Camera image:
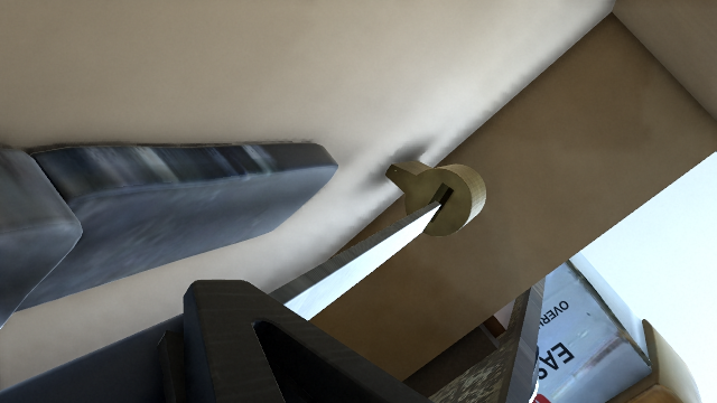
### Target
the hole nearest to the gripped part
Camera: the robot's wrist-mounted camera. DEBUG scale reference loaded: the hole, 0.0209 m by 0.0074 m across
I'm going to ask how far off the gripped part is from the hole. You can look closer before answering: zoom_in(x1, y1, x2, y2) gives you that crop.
zoom_in(380, 140, 510, 270)
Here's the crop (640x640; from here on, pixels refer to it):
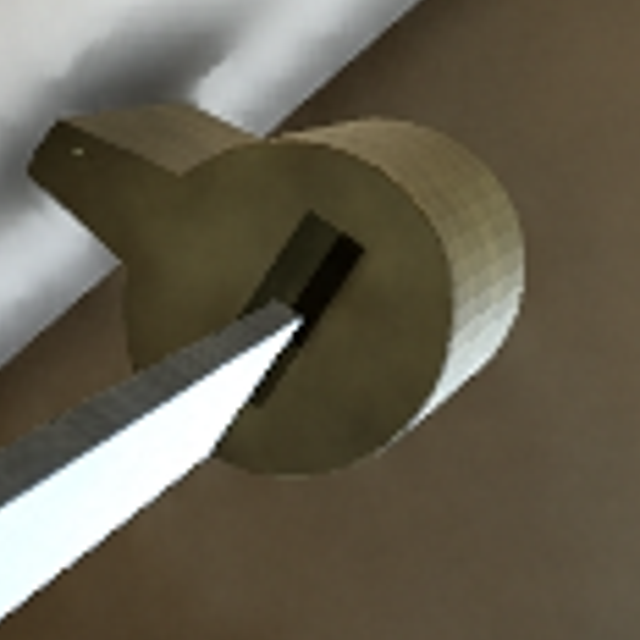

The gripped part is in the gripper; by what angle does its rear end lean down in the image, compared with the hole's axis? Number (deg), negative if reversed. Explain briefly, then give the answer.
Leading end at (240, 378)
50 mm back along its center line: (91, 478)
If it were straight, that would be at (87, 465)
The difference has a component of 12.8 px down in the image
At about 13.93 px/mm, that's 12.8 / 13.93 = 0.9 mm
Its rear end leans asin(0.9 / 50) = 1° that way, so its leading end points up in the image
Answer: 1
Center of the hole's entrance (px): (284, 310)
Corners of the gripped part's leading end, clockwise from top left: (277, 298), (303, 317), (205, 457), (179, 438)
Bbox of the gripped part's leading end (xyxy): [179, 298, 303, 457]
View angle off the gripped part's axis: 15 degrees
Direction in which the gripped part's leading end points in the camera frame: [0.33, -0.12, 0.94]

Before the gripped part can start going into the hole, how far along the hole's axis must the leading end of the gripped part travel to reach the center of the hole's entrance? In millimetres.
Can't tell exactly when looking along the axis: roughly 27 to 58 mm. A look from the side would settle it.
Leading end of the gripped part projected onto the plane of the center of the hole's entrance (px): (353, 314)
